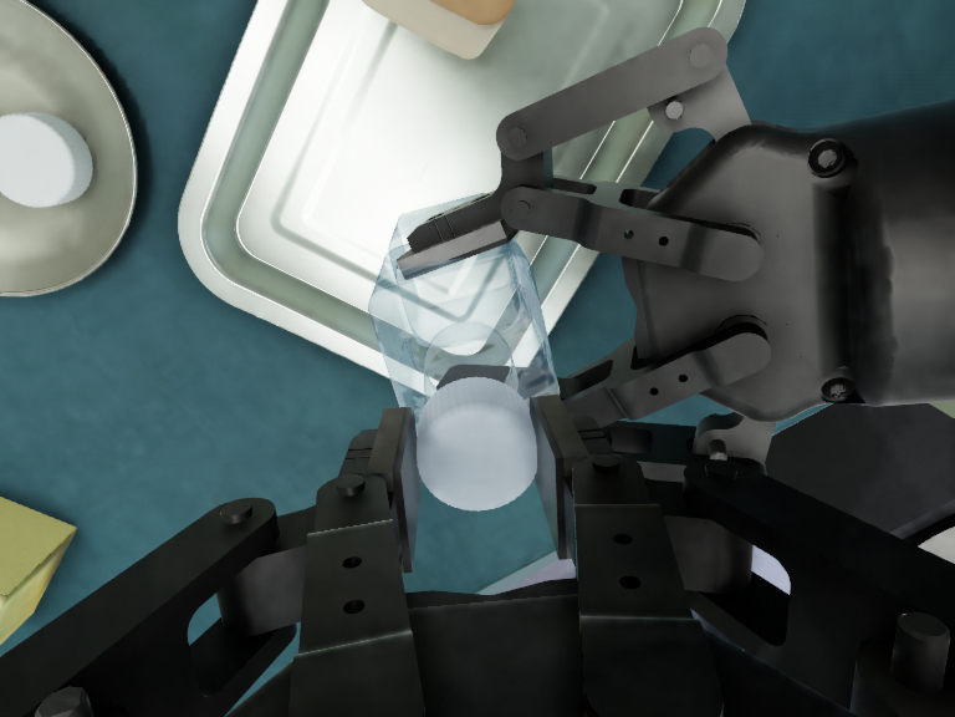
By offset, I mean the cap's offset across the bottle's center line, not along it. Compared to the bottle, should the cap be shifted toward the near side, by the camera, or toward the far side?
Toward the near side, 11.2 mm.
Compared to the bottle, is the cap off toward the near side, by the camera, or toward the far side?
Toward the far side, 11.2 mm.
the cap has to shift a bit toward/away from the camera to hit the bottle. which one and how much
toward, 11.2 mm
